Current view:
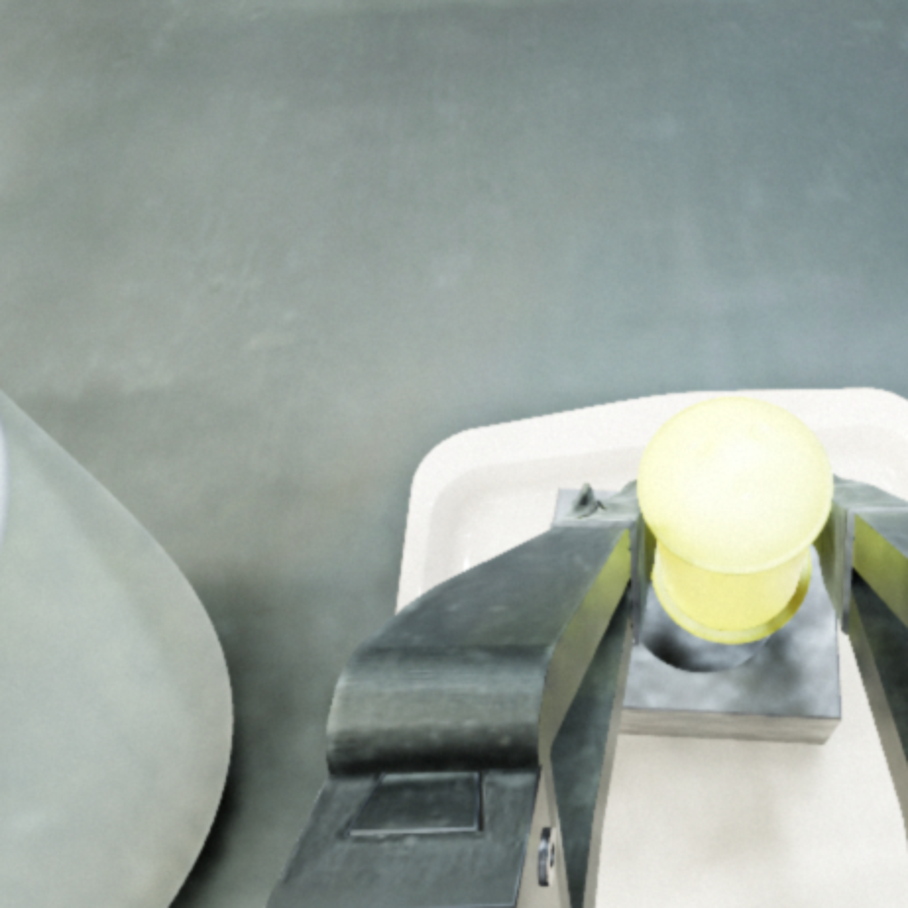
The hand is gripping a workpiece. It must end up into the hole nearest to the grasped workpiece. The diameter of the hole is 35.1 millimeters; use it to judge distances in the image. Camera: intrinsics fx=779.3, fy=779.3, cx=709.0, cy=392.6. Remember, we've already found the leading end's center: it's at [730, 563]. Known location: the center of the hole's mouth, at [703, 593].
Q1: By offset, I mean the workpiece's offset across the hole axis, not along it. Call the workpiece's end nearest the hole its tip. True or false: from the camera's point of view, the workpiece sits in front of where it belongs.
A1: False

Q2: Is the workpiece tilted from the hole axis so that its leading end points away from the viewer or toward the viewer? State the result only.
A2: away

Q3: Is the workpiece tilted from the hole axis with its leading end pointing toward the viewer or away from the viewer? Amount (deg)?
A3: away, 2°

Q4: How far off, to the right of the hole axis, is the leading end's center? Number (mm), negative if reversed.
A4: 5.6

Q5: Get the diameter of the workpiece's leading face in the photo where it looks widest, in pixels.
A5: 160 px

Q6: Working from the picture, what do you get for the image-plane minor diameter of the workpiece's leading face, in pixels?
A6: 153 px

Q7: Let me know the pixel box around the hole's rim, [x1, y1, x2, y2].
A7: [626, 523, 780, 672]

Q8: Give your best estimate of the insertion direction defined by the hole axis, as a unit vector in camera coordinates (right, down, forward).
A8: [-0.02, 0.57, 0.82]

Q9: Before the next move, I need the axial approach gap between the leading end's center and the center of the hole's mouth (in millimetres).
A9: 14.2 mm

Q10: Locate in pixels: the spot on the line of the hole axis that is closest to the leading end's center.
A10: [704, 570]

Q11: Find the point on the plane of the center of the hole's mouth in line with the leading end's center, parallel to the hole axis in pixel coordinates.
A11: [728, 587]

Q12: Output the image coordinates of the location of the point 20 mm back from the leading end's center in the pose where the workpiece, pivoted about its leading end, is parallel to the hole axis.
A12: [734, 523]
